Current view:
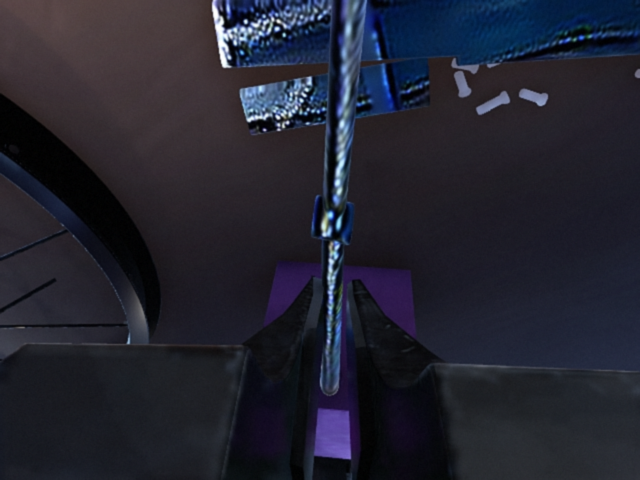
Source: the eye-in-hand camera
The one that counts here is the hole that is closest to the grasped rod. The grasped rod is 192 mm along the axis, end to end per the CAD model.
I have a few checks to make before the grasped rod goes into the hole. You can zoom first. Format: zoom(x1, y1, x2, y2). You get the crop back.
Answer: zoom(280, 350, 390, 460)
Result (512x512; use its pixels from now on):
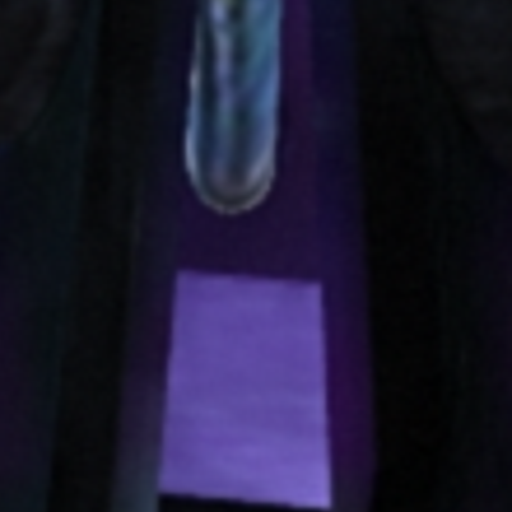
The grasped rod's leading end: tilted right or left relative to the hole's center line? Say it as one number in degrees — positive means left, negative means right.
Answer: 0
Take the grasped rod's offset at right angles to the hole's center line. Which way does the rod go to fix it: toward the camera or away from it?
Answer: Away from the camera, 6 mm.
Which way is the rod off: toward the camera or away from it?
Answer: Toward the camera, 6 mm.
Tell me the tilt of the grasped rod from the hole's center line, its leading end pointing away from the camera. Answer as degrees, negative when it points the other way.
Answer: 0
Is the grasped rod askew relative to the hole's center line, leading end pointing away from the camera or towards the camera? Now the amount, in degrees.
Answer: 0°
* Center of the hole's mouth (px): (236, 132)
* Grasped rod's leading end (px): (231, 165)
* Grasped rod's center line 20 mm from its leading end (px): (239, 48)
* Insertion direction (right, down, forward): [-0.01, 0.73, 0.68]
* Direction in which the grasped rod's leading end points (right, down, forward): [-0.02, 0.73, 0.69]
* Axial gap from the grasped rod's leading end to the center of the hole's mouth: 5 mm
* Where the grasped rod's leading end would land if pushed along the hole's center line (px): (229, 195)
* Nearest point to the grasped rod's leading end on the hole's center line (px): (237, 102)
